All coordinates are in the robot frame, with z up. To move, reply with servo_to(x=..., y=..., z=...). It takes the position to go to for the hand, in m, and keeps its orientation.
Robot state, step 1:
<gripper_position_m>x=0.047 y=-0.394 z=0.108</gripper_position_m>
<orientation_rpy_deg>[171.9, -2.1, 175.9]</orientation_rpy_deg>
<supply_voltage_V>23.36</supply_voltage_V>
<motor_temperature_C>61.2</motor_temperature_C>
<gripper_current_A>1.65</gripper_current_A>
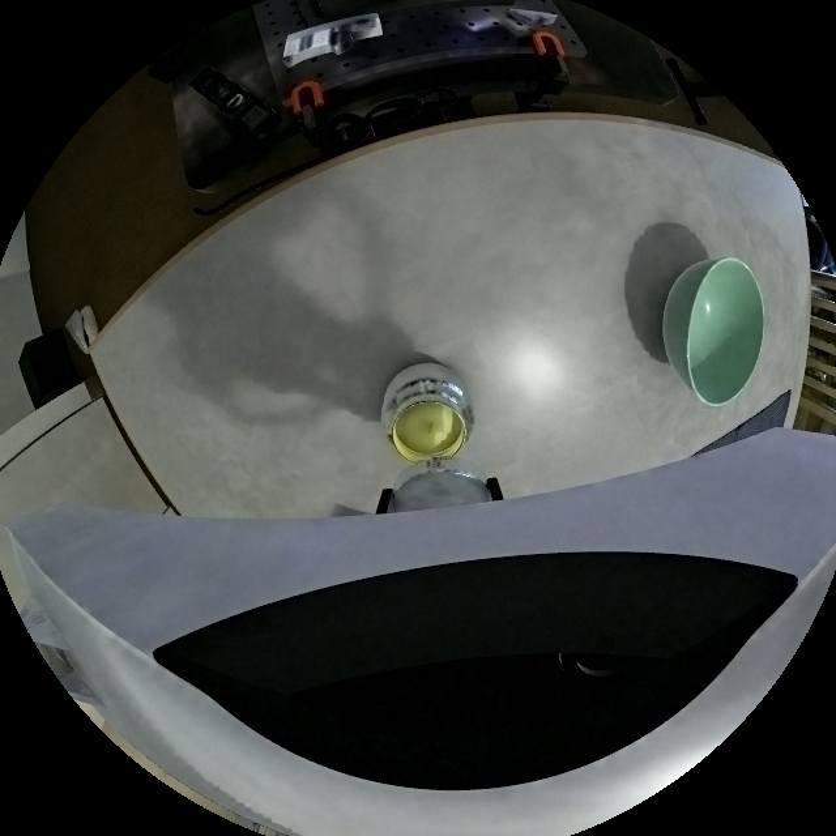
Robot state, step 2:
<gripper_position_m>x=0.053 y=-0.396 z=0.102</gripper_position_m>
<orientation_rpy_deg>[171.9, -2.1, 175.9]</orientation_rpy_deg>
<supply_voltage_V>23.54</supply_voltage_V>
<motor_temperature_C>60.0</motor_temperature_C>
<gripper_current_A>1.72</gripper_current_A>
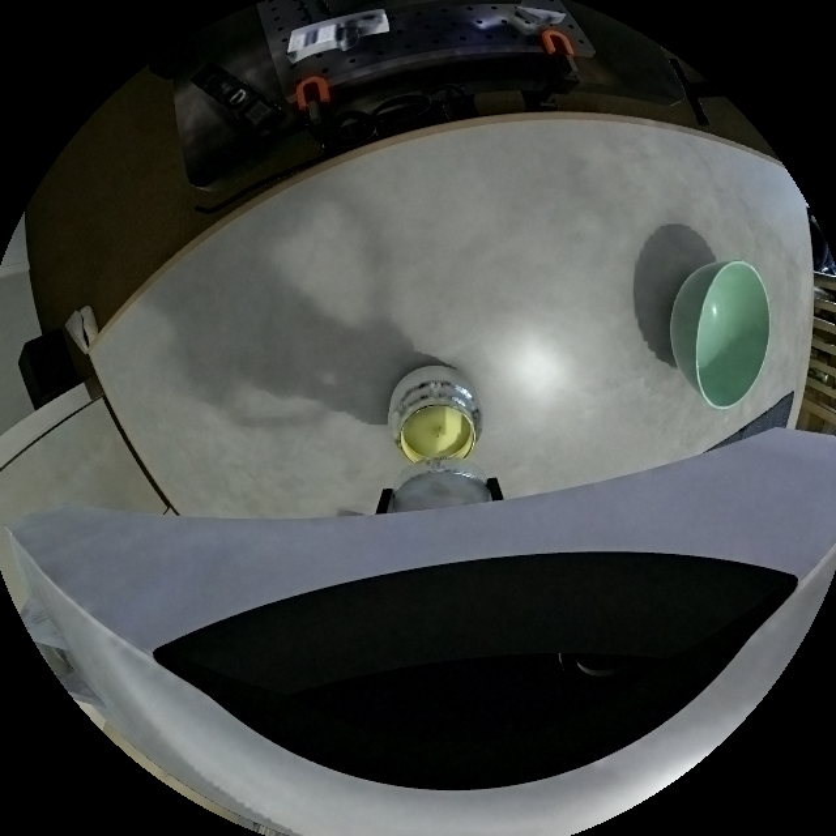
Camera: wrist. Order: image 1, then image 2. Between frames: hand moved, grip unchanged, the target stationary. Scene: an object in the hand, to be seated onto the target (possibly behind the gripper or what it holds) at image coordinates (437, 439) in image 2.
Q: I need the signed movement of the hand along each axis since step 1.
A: x=0.006 y=-0.002 z=-0.006
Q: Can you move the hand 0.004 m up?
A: servo_to(x=0.053, y=-0.396, z=0.106)
